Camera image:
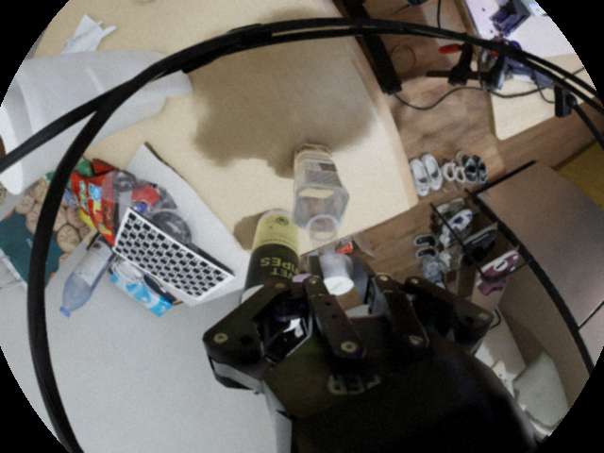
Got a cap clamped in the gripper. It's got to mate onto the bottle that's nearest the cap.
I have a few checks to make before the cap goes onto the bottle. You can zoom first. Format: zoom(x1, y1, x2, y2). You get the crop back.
zoom(290, 210, 390, 310)
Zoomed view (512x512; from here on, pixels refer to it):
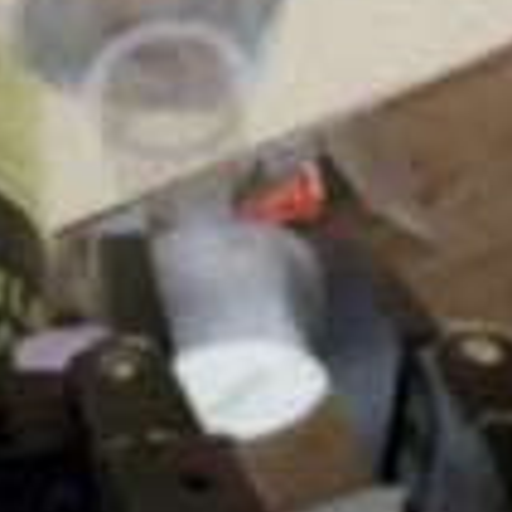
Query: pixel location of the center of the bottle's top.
(179, 163)
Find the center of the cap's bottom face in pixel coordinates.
(215, 280)
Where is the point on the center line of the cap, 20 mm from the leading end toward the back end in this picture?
(230, 387)
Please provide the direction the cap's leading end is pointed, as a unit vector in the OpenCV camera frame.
[-0.04, -0.69, 0.72]
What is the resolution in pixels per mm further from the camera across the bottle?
4.3
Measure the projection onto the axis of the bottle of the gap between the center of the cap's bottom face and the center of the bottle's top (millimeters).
26 mm
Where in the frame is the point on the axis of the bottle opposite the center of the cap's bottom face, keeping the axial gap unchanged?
(193, 269)
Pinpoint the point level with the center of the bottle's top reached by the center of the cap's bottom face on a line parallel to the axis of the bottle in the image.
(199, 175)
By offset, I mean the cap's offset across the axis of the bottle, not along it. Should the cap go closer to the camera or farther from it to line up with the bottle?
Closer
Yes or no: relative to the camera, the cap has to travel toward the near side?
Yes
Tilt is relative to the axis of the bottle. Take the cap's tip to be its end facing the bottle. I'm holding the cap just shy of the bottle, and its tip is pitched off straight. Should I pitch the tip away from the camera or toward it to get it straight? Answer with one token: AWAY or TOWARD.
AWAY
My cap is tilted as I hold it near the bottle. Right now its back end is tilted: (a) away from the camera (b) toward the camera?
a
